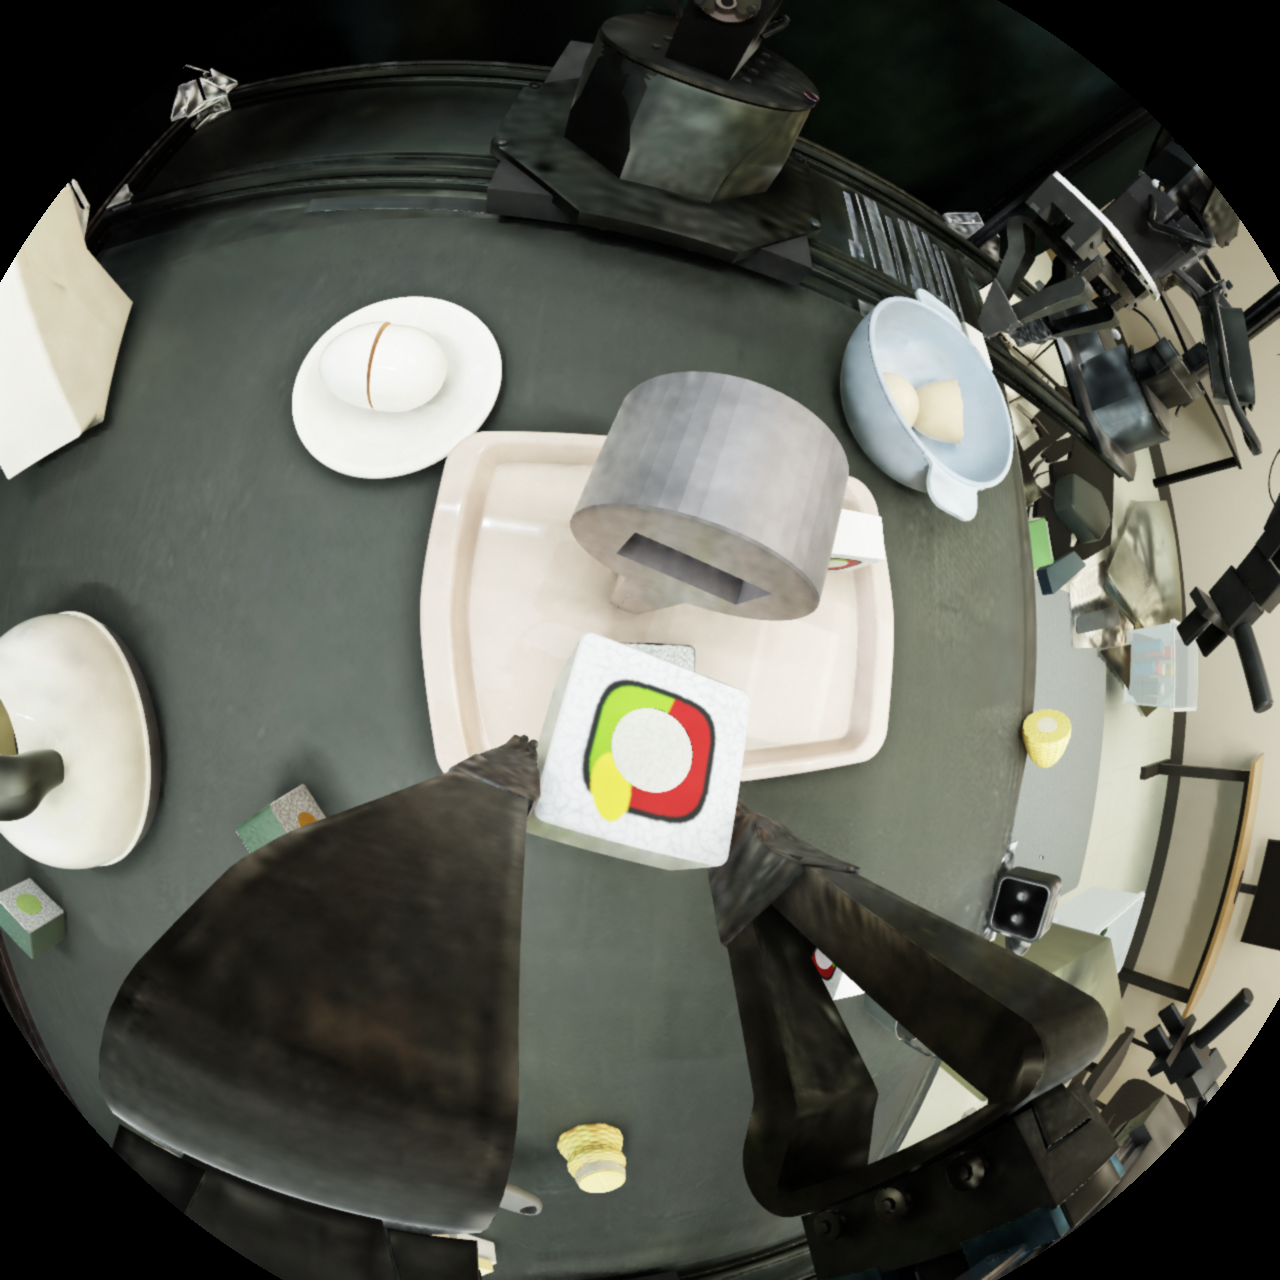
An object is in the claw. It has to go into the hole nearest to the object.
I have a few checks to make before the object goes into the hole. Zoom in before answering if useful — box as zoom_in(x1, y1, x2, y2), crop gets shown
zoom_in(370, 320, 970, 920)
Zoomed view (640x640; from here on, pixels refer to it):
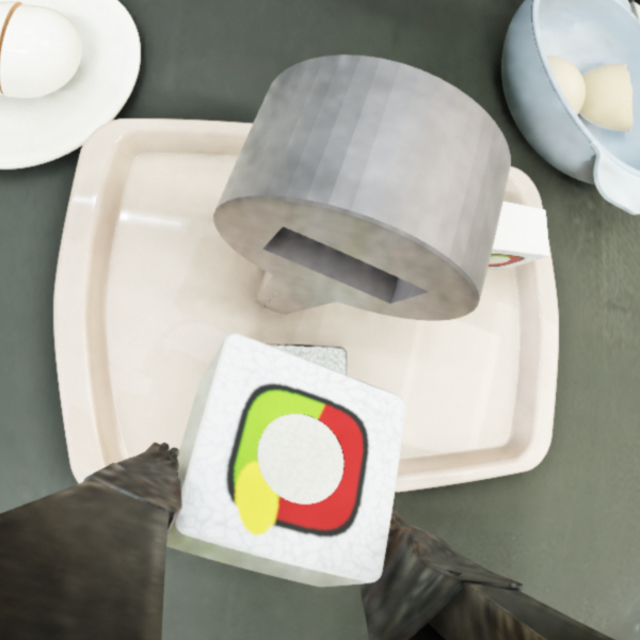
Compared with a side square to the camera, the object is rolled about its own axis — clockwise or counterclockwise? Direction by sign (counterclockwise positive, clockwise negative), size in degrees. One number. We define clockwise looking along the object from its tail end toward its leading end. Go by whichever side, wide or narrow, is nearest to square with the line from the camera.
-17
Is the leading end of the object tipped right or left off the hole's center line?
Left
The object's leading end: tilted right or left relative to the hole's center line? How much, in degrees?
Left, 6 degrees
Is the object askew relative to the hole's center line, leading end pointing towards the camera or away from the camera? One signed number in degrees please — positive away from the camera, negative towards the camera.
23
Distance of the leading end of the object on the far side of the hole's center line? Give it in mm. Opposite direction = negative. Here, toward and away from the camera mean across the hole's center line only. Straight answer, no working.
-19.7
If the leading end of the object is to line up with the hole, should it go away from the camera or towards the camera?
Away
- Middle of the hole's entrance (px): (342, 269)
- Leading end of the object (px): (301, 384)
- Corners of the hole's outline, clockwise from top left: (282, 226), (429, 292), (390, 303), (262, 249)
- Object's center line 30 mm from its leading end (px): (269, 529)
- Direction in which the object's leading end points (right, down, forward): [0.20, -0.83, 0.52]
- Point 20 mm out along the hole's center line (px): (317, 344)
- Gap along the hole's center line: 32.1 mm
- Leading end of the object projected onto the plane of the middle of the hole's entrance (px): (350, 242)
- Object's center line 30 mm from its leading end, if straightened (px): (251, 524)
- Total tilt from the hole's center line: 24 degrees
